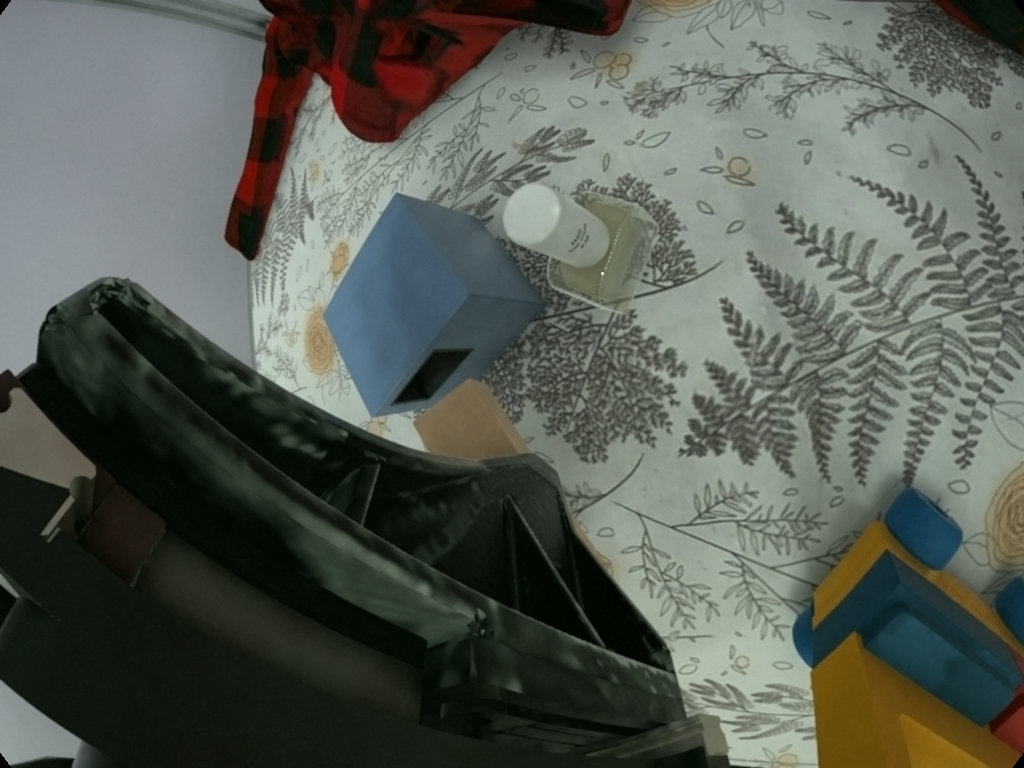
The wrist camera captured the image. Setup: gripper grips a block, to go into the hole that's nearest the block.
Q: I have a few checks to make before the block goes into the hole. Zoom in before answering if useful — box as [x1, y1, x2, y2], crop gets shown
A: [280, 280, 520, 520]
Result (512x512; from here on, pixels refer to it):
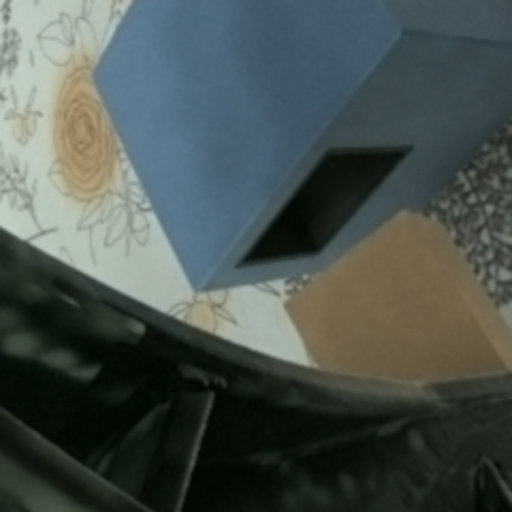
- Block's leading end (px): (362, 261)
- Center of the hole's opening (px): (323, 207)
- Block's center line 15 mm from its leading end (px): (410, 341)
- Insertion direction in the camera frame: [-0.54, -0.79, 0.30]
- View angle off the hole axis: 66.3°
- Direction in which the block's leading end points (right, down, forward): [-0.53, -0.80, 0.29]
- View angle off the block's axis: 71.0°
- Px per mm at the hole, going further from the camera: 2.3
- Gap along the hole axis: 16.8 mm
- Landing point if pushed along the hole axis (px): (312, 178)

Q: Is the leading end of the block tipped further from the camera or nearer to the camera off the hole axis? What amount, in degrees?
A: 0.7° nearer

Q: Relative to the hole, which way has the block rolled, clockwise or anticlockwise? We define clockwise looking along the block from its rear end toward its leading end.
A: Clockwise

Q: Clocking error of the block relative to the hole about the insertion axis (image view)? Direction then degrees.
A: CW 21.1 deg

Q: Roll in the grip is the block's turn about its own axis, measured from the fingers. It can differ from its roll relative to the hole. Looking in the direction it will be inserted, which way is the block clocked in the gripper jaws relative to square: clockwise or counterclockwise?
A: Clockwise

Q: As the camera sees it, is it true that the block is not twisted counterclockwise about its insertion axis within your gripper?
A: Yes

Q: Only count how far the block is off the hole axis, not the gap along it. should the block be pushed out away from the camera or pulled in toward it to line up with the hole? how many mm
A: pushed out away from the camera, 12.4 mm

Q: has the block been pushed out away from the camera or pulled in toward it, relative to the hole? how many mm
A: pulled in toward the camera, 12.4 mm

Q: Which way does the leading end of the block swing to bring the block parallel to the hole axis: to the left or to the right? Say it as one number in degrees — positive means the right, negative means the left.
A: -0.2

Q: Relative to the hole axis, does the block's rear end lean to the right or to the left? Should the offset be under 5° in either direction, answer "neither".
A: neither

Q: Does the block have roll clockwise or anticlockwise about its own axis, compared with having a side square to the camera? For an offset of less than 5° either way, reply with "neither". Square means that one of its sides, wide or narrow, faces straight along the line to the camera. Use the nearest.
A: Anticlockwise
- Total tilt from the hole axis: 0.7°
